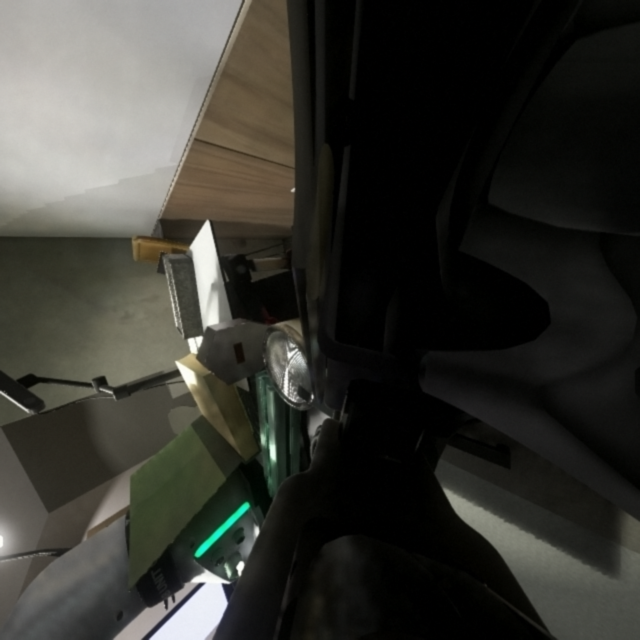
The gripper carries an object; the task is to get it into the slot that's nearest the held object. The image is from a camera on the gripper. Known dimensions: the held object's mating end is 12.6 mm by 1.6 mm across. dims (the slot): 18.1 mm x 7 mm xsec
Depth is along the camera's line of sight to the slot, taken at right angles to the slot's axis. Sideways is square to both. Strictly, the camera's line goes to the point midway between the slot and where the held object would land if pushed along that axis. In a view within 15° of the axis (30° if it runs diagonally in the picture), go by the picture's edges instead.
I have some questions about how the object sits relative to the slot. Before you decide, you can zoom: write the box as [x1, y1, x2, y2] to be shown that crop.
[220, 300, 340, 420]
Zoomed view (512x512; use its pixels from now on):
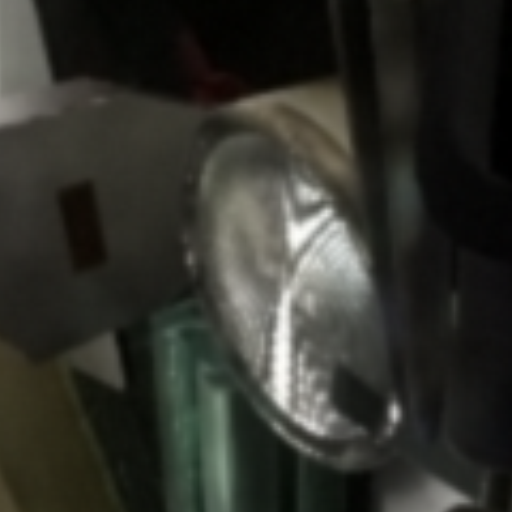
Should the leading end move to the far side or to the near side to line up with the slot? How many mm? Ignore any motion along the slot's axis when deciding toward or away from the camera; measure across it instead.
Near side, 4.7 mm
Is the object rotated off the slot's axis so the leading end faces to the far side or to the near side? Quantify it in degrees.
Hard to tell from this view: probably between 10 deg to the near side and 25 deg to the far side. I'd look again from closer, or from another side.
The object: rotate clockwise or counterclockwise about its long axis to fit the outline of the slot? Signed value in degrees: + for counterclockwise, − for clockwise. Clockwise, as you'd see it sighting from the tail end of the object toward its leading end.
23
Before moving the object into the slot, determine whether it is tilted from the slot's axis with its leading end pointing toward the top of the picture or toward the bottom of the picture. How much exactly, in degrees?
Hard to tell from this view: somewhere between 22 deg up and 8 deg down. A closer look or another angle would help.
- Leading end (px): (336, 367)
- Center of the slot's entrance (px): (83, 227)
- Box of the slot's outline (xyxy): [59, 183, 106, 271]
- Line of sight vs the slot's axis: 28 deg
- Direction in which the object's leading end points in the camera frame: [-0.71, -0.13, 0.69]
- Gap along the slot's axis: 83.6 mm
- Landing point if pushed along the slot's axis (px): (104, 230)
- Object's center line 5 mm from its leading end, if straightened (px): (357, 379)
